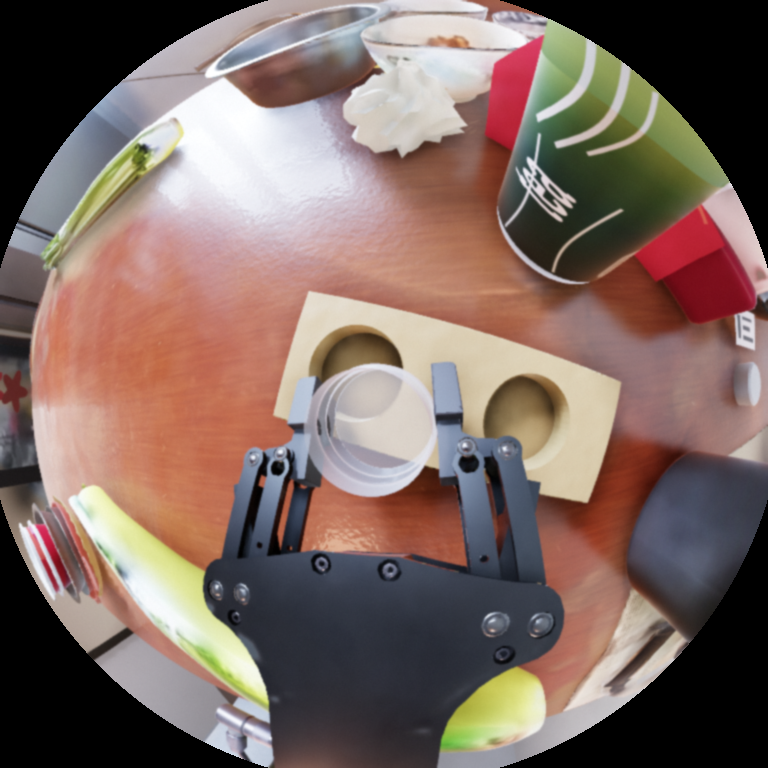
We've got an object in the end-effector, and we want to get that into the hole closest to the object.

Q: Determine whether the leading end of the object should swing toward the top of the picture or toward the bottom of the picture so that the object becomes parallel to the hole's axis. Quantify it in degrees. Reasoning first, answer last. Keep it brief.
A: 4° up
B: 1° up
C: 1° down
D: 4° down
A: Leading end at (382, 420)
20 mm back along its center line: (368, 431)
If it were straight, that would be at (372, 427)
The difference has a component of 5.0 px toward the bottom of the picture
At about 3.7 px/mm, that's 5.0 / 3.7 = 1.4 mm
Its tail end leans asin(1.4 / 20) = 4° that way, so its leading end points toward the top of the picture
Answer: D
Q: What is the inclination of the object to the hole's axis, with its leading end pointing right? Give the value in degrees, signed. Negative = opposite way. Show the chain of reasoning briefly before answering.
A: Leading end at (382, 420)
20 mm back along its center line: (368, 431)
If it were straight, that would be at (372, 427)
The difference has a component of 3.9 px left
At about 3.68 px/mm, that's 3.9 / 3.68 = 1.1 mm
Its tail end leans asin(1.1 / 20) = 3° that way, so its leading end points right
Answer: 3
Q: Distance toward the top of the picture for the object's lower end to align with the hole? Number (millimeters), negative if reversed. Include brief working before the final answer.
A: Leading end at (382, 420), hole at (353, 372)
Gap along the axis ≈ 11.0 mm
Pushed straight in, it lands at (387, 417)
Its miss has a component of 44.7 px toward the bottom of the picture
Scale that way ≈ 2.63 px/mm
Offset = 44.7 / 2.63 = 17.0 mm
Answer: 17.0
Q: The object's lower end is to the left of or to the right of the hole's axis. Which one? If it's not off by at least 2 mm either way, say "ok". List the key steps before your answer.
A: Leading end at (382, 420), hole at (353, 372)
Gap along the axis ≈ 11.0 mm
Pushed straight in, it lands at (387, 417)
Its miss has a component of 33.3 px right
Scale that way ≈ 2.59 px/mm
Offset = 33.3 / 2.59 = 12.9 mm
Answer: Right
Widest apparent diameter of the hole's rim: 98 px
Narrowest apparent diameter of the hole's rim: 94 px
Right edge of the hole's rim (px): (403, 372)
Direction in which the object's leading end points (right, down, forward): [0.19, -0.03, 0.98]
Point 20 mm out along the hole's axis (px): (338, 368)
